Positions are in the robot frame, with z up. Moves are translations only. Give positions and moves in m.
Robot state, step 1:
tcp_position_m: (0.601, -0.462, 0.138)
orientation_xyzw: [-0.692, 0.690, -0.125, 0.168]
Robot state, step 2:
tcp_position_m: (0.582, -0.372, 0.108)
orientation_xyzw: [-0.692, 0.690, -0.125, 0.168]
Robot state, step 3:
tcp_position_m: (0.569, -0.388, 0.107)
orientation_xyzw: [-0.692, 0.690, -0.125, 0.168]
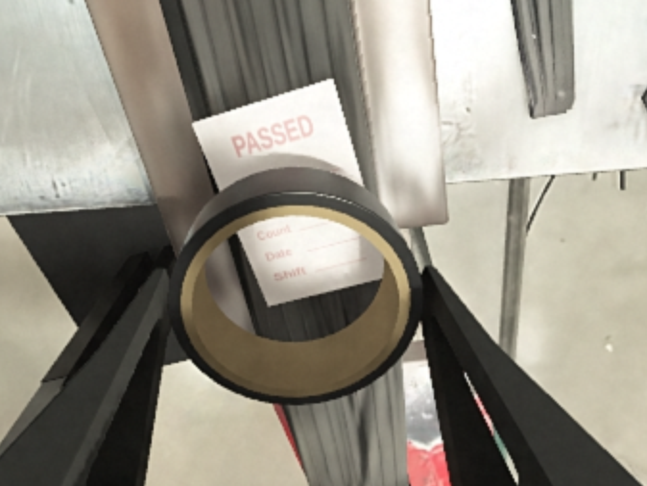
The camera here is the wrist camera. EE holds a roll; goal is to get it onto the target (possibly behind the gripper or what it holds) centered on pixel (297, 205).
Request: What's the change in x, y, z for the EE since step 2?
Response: (-0.013, -0.016, -0.001)
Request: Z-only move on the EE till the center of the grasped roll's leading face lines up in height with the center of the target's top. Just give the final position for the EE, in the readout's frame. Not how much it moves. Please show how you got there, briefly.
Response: Now at (0.569, -0.388, 0.107)
Move by (0.000, 0.000, -0.019)
x: 0.569 + 0.000 = 0.569
y: -0.388 + 0.000 = -0.388
z: 0.107 - 0.019 = 0.088
Final answer: (0.569, -0.388, 0.088)
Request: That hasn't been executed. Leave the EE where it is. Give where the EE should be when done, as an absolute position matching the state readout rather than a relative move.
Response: (0.569, -0.388, 0.107)
